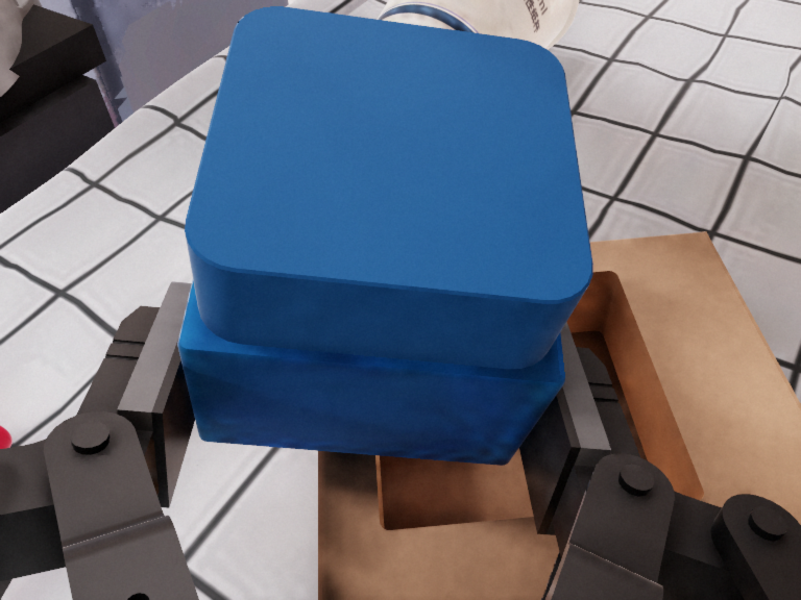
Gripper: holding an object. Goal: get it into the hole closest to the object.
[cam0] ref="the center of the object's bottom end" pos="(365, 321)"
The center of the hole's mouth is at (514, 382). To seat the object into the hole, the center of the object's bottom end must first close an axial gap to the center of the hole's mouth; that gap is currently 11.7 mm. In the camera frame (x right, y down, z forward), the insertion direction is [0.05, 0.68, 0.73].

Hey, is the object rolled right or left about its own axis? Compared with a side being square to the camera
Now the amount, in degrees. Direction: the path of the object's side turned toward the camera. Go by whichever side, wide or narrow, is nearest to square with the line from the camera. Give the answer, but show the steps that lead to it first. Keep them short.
Across its bottom, its midline runs from (223, 307) to (503, 334)
Square to the camera, that would run from (226, 296) to (503, 346)
So it's rolled about 5° right
Answer: right, 5 degrees
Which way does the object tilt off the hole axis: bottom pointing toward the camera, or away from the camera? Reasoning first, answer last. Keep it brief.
If it were straight, the object would be seen about 41° from end-on
It's seen about 32° from end-on
Its top leans 41 - 32 = 9° toward the camera, so its bottom points away from the camera
Answer: away
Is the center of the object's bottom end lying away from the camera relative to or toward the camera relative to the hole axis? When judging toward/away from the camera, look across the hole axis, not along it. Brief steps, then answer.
Bottom at (365, 321), hole at (514, 382)
Gap along the axis ≈ 11.7 mm
Pushed straight in, it lands at (370, 353)
Its miss has a component of 30.2 px away from the camera
Scale that way ≈ 3.43 px/mm
Offset = 30.2 / 3.43 = 8.8 mm
Answer: away
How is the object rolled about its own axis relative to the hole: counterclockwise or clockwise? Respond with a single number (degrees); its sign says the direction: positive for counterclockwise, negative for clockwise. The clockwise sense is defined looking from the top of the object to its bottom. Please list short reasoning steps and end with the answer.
Across its bottom, its midline runs from (223, 307) to (503, 334)
Matched to the hole, that would run from (222, 319) to (501, 323)
So it's rolled about 6° clockwise
Answer: -6
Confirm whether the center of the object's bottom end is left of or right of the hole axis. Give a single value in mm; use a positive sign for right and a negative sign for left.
-33.3
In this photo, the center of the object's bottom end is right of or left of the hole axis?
left
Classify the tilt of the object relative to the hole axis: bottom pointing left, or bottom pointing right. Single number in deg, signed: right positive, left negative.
-11
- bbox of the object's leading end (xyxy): [197, 200, 510, 466]
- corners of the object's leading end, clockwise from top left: (245, 200), (497, 228), (510, 466), (197, 441)
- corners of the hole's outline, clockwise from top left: (365, 292), (615, 270), (707, 500), (380, 531)
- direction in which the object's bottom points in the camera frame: [-0.13, 0.55, 0.82]
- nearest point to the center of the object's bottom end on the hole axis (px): (517, 350)
